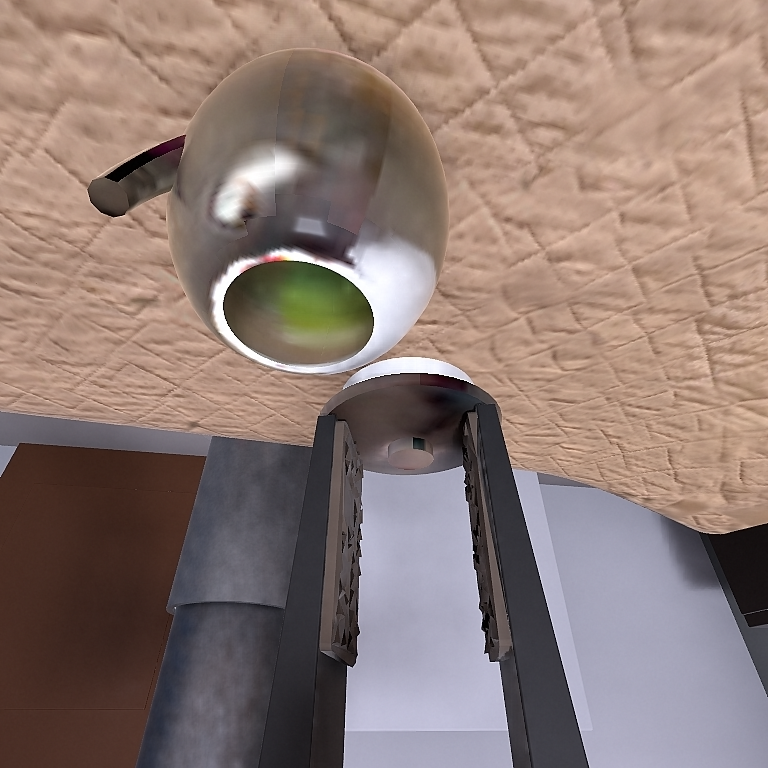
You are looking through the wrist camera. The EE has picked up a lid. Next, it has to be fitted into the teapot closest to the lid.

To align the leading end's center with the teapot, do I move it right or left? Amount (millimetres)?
29.7 mm left
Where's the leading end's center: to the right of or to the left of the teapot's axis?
Right
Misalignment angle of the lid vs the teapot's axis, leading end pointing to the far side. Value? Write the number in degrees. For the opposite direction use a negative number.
0
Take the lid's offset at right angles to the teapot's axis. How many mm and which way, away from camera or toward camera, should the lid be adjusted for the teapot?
8.9 mm toward the camera.
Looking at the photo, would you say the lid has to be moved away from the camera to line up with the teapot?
No
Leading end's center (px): (408, 399)
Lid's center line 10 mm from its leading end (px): (409, 432)
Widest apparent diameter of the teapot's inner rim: 152 px
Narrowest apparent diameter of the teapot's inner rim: 105 px
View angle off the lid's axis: 56°
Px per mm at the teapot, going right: 3.8
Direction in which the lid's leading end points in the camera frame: [0.00, -0.81, 0.59]
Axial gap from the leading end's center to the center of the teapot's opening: 17.5 mm
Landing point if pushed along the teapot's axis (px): (406, 349)
